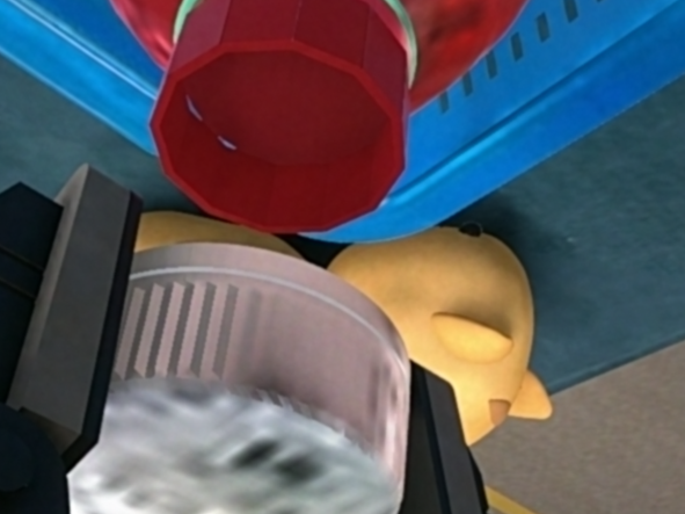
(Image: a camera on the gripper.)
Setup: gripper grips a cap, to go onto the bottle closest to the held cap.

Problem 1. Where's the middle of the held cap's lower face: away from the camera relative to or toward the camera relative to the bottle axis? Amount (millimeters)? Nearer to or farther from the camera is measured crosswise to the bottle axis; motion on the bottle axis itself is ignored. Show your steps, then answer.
Leading end at (233,364), bottle at (277,146)
Gap along the axis ≈ 33.1 mm
Pushed straight on, it lands at (271,164)
Its miss has a component of 18.3 px away from the camera
Scale that way ≈ 5.5 px/mm
Offset = 18.3 / 5.5 = 3.3 mm
Answer: 3.3 mm away

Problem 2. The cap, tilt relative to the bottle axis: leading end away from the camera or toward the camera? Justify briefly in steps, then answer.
Leading end at (233,364)
10 mm back along its center line: (220,439)
If it were straight, that would be at (218,440)
The difference has a component of 1.4 px toward the camera
At about 4.62 px/mm, that's 1.4 / 4.62 = 0.3 mm
Its tail end leans asin(0.3 / 10) = 2° that way, so its leading end points away from the camera
Answer: Away

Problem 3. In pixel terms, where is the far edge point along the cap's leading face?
(216,453)

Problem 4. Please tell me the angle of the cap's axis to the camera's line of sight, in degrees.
54

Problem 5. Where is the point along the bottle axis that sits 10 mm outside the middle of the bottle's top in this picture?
(267,200)

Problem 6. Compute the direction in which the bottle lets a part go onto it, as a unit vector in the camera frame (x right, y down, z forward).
[0.12, -0.78, 0.61]

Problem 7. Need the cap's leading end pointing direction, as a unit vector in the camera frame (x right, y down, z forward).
[0.11, -0.77, 0.63]

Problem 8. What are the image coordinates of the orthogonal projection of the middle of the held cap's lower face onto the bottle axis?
(239,348)
